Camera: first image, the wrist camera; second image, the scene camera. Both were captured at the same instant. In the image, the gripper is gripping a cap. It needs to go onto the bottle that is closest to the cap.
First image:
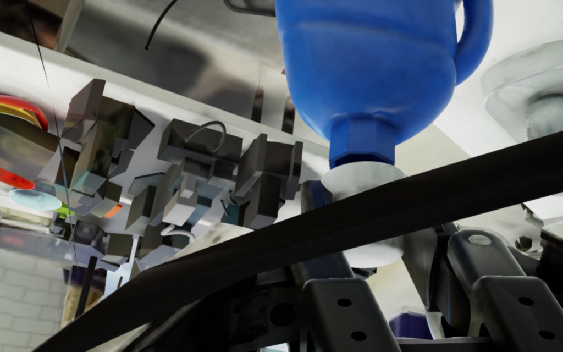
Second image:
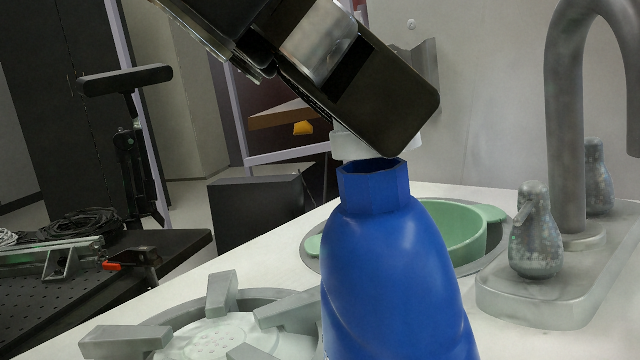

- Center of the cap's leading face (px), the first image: [362, 181]
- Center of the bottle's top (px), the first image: [361, 167]
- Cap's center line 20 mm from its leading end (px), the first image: [368, 245]
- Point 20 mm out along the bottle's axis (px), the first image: [358, 231]
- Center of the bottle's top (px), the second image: [370, 164]
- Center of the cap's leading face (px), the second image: [376, 152]
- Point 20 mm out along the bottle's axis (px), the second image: [361, 94]
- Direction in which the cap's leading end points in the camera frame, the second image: [0.17, 0.97, 0.15]
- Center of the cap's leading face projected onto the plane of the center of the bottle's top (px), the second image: [378, 162]
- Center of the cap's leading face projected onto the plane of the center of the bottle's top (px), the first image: [363, 171]

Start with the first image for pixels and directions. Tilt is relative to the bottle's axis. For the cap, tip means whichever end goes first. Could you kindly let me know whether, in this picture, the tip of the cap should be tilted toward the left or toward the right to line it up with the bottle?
The tip should be tilted toward the right.

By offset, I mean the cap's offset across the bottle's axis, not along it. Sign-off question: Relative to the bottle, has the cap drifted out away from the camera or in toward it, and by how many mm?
Out away from the camera, 2.4 mm

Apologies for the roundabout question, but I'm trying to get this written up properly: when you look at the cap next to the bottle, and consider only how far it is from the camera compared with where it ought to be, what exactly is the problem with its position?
It's too far from the camera

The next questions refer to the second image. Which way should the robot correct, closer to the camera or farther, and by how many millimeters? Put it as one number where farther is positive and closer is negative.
-1.1 mm

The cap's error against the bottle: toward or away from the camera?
Away
